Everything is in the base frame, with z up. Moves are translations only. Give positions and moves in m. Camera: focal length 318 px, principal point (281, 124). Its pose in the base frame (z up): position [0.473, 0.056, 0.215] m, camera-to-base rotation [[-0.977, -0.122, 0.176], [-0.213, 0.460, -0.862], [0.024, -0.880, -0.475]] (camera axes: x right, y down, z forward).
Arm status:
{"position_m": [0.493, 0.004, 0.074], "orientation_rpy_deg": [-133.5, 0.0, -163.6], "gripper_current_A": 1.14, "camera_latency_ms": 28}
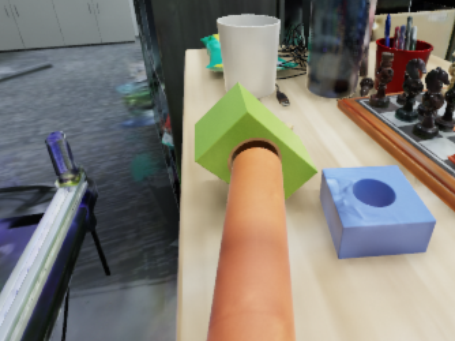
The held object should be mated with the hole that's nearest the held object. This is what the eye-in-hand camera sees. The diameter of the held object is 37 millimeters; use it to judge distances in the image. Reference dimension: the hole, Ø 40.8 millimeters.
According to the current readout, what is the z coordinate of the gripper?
0.074
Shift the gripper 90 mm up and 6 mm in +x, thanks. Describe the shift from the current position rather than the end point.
[0.006, 0.000, 0.090]
